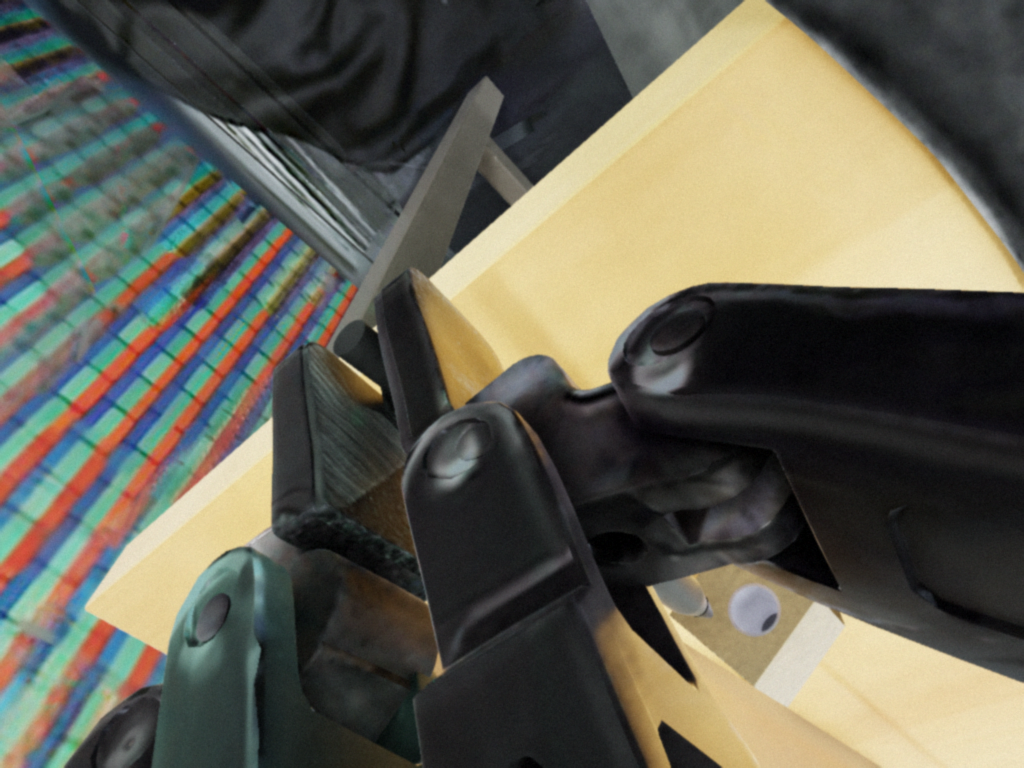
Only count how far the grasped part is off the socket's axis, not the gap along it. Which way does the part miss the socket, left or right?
left

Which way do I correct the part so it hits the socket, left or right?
right

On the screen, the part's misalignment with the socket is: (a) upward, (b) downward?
(b) downward

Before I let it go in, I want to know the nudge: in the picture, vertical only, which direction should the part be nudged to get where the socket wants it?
Up

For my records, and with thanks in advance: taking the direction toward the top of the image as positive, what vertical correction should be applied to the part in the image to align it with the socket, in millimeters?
+5.9 mm
